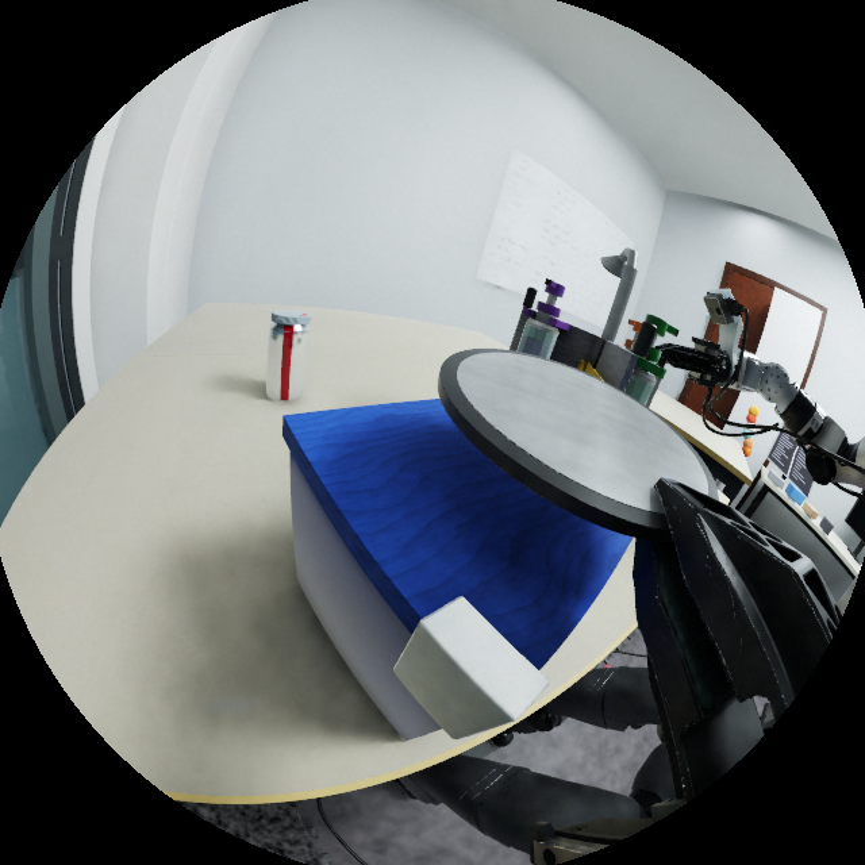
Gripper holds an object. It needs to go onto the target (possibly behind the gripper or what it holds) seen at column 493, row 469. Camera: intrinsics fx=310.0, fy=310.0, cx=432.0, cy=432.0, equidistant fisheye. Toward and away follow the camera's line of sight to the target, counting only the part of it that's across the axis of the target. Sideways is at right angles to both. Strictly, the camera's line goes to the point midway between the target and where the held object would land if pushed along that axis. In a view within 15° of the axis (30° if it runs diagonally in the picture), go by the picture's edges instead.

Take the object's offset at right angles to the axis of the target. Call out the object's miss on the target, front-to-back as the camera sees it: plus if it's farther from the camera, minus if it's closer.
-2.1 mm

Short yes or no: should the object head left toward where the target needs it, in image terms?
Yes

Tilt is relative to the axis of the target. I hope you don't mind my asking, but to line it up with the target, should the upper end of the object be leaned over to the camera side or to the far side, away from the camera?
Far side
